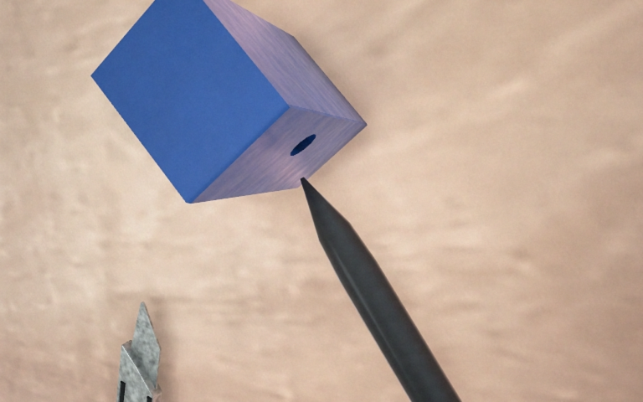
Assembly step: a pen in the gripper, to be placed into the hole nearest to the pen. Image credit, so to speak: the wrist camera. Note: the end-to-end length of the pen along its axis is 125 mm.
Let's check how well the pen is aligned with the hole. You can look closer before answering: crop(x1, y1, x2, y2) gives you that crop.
crop(200, 130, 420, 350)
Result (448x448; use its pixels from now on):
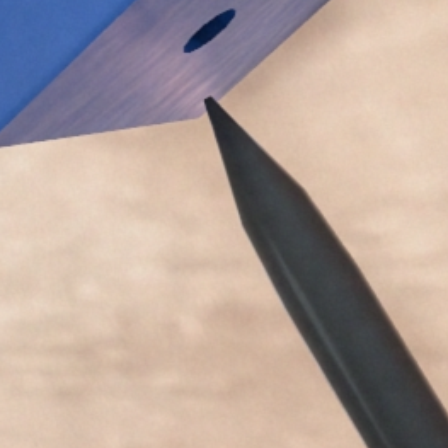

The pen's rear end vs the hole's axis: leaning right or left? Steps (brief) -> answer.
Leading end at (207, 98)
30 mm back along its center line: (351, 338)
If it were straight, that would be at (381, 316)
The difference has a component of 37.1 px left
At about 9.51 px/mm, that's 37.1 / 9.51 = 3.9 mm
Its rear end leans asin(3.9 / 30) = 7° that way, so its leading end points right
So: left

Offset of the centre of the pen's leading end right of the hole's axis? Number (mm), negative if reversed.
-4.8

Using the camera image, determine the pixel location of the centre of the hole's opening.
(209, 31)

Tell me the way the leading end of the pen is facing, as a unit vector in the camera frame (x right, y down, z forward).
[-0.51, -0.85, 0.16]

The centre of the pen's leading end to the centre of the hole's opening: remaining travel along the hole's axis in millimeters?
5.9 mm

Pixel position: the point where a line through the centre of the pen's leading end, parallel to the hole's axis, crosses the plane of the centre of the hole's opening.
(174, 57)
